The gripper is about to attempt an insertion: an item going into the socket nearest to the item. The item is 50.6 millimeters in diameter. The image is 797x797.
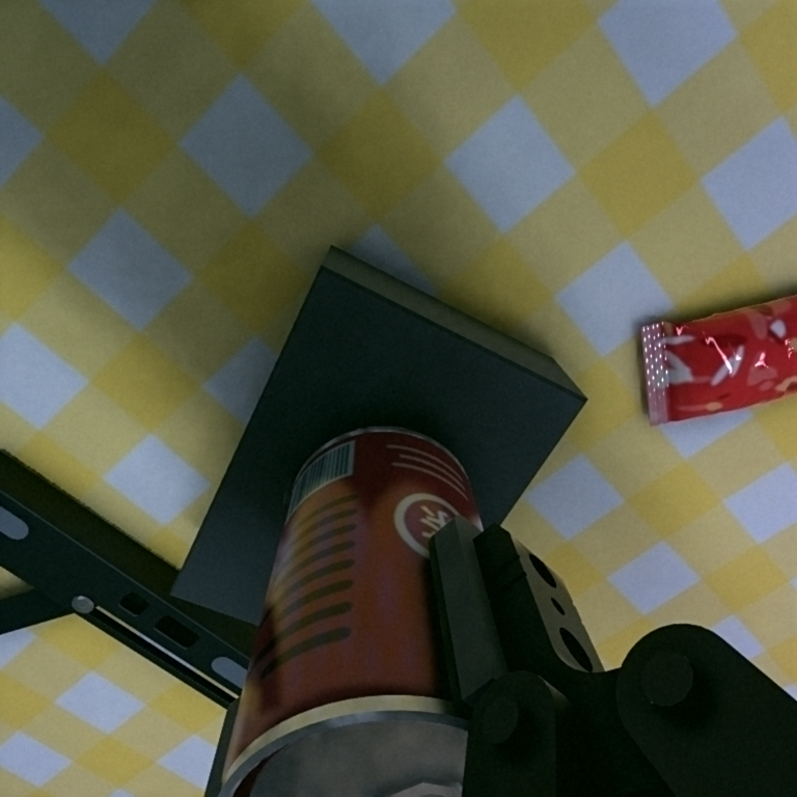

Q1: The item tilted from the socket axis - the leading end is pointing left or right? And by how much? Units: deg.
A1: Left, 0.2 degrees
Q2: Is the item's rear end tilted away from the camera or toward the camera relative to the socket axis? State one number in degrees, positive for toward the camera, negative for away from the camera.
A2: 0.4
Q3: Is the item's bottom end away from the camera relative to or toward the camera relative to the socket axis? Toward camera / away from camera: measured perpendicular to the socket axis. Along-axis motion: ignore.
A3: Toward
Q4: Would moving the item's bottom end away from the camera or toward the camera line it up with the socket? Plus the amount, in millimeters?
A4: Away, 11 mm
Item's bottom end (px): [382, 504]
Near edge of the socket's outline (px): [367, 436]
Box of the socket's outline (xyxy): [283, 436, 450, 577]
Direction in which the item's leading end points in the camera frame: [-0.04, -0.39, 0.92]
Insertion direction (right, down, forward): [-0.03, -0.39, 0.92]
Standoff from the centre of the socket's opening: 12 mm
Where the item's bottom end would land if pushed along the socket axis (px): [381, 481]
